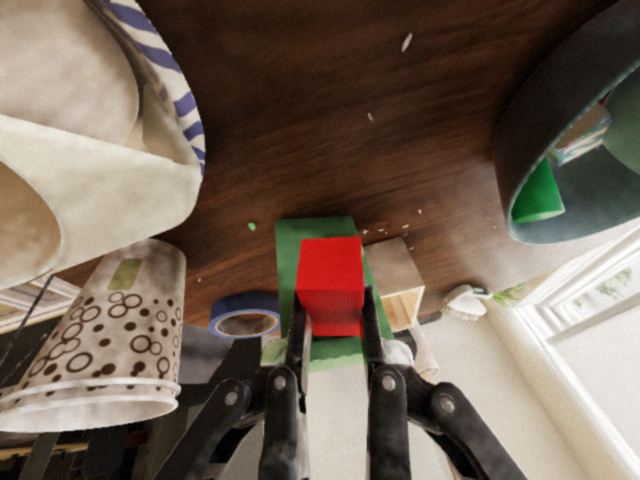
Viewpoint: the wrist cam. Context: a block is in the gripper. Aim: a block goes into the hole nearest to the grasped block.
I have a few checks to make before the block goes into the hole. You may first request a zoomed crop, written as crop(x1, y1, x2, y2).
crop(270, 200, 440, 370)
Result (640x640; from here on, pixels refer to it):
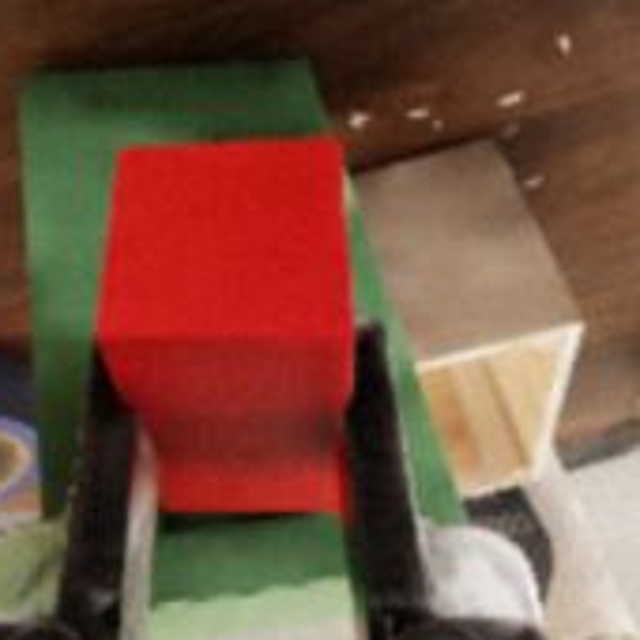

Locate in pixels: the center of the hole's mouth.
(241, 425)

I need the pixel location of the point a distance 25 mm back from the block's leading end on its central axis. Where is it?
(243, 360)

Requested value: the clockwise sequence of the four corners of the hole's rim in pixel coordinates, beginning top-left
(136, 352), (310, 333), (358, 507), (161, 535)

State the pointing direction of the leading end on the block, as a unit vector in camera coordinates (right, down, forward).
[0.11, 0.64, 0.76]

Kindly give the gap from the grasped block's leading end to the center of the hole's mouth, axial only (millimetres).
9.4

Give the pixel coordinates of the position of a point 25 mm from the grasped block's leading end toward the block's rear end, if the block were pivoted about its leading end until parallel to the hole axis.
(275, 358)

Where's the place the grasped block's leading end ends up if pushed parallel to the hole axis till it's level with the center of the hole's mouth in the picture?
(246, 449)

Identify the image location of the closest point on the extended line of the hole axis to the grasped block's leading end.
(248, 403)

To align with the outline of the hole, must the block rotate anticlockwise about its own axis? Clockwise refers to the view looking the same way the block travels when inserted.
yes

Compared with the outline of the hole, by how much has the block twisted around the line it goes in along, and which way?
Clockwise, 12°.

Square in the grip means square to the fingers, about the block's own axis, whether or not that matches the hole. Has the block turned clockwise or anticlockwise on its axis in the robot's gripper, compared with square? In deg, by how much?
1 deg clockwise

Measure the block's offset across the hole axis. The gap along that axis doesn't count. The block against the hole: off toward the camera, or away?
toward the camera

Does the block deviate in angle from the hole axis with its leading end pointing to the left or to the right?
right

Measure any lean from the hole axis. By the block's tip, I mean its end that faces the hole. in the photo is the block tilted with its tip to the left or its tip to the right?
right

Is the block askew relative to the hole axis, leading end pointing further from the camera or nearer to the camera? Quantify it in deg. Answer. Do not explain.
4 deg further

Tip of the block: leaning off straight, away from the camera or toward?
Away
